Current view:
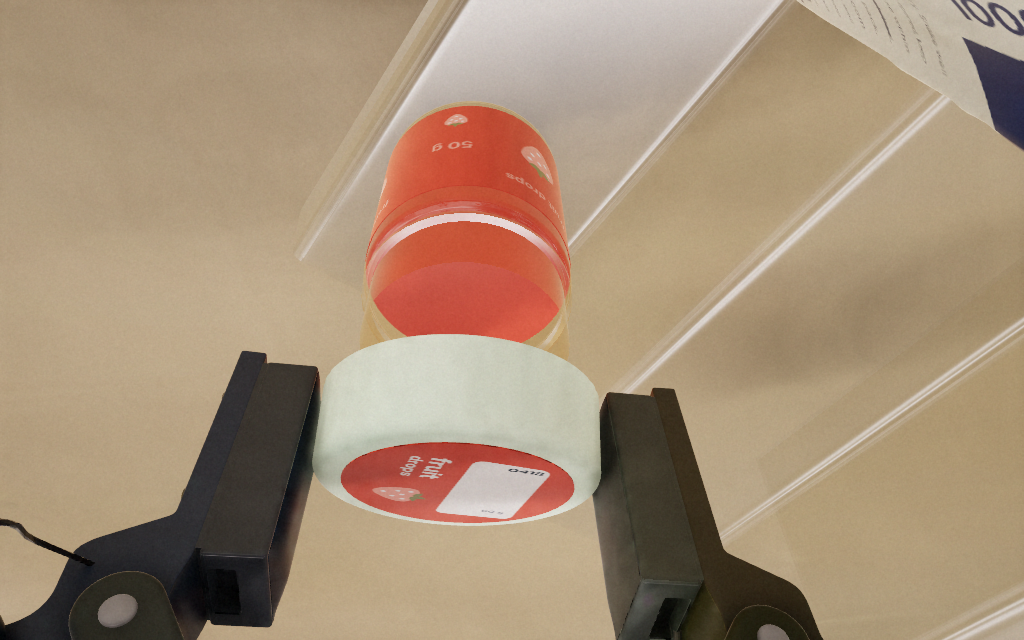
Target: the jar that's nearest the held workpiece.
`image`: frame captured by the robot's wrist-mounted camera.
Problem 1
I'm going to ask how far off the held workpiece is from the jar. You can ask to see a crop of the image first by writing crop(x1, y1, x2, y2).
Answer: crop(200, 120, 650, 570)
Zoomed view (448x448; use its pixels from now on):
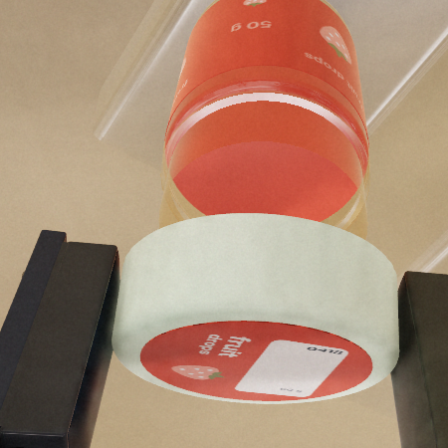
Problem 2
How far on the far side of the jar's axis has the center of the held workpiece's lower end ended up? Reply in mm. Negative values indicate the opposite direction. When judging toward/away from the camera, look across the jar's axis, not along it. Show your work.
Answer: Leading end at (261, 281), jar at (263, 228)
Gap along the axis ≈ 19.4 mm
Pushed straight on, it lands at (264, 220)
Its miss has a component of 8.1 px towards the camera
Scale that way ≈ 3.39 px/mm
Offset = 8.1 / 3.39 = 2.4 mm
Answer: -2.4
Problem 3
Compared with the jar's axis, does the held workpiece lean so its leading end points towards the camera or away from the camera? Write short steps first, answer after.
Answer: Leading end at (261, 281)
10 mm back along its center line: (258, 327)
If it were straight, that would be at (258, 317)
The difference has a component of 12.2 px away from the camera
At about 3.51 px/mm, that's 12.2 / 3.51 = 3.5 mm
Its rear end leans asin(3.5 / 10) = 20° that way, so its leading end points towards the camera
Answer: Towards
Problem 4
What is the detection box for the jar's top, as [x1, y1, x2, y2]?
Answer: [159, 141, 367, 301]
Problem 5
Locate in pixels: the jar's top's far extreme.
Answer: (259, 302)
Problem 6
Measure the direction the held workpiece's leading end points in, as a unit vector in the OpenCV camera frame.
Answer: [0.02, -0.85, 0.53]
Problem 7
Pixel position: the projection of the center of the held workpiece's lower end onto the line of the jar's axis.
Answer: (260, 289)
